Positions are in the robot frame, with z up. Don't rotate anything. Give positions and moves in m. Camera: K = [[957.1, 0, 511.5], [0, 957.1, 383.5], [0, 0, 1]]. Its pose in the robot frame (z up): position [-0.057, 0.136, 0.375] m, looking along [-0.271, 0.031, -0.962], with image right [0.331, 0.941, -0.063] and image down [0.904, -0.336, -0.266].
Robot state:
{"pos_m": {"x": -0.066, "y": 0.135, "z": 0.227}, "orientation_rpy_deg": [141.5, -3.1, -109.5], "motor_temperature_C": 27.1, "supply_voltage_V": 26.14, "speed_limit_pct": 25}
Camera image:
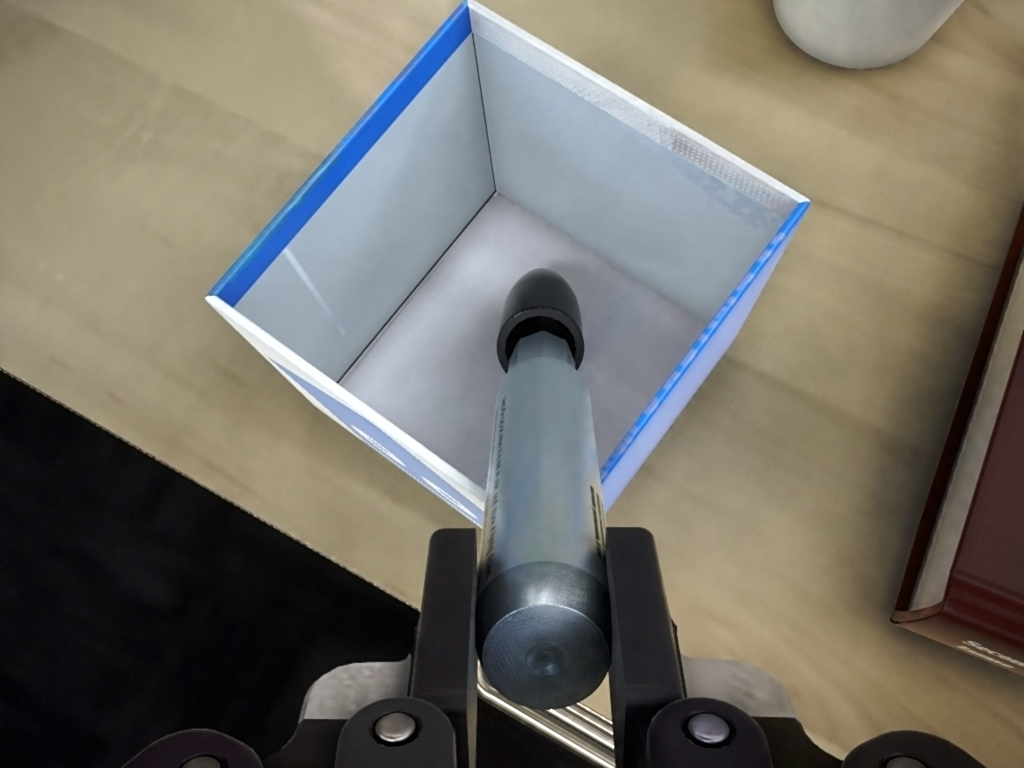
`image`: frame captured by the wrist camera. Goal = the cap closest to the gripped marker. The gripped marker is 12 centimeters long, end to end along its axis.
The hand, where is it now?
{"x": -0.066, "y": 0.135, "z": 0.227}
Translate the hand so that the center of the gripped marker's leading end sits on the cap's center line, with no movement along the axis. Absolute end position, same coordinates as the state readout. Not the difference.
{"x": -0.068, "y": 0.135, "z": 0.229}
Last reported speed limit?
25%
